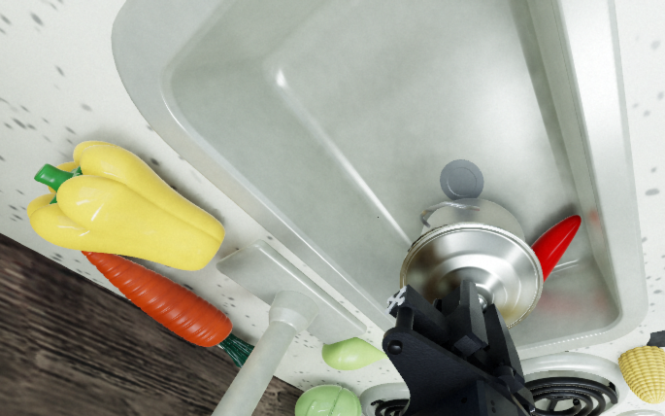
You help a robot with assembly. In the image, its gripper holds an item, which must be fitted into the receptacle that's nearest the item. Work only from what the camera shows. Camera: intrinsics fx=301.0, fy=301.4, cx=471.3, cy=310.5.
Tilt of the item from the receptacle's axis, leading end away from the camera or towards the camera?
Away

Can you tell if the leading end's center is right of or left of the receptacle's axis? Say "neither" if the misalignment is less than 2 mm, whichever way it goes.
Right

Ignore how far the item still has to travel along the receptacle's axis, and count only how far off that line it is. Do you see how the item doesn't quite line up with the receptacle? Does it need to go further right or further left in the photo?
It needs to go further left.

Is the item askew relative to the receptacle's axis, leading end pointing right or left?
Left

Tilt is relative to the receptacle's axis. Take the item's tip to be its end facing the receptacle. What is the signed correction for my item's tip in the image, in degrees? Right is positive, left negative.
3.0°

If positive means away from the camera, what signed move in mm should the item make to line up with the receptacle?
-27.7 mm

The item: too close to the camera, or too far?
Too far
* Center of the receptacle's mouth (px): [450, 242]
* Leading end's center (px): [471, 287]
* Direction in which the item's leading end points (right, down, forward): [0.00, -0.68, 0.73]
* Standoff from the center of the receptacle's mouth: 6.1 mm
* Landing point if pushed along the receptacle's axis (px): [471, 281]
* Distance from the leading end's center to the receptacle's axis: 31.9 mm
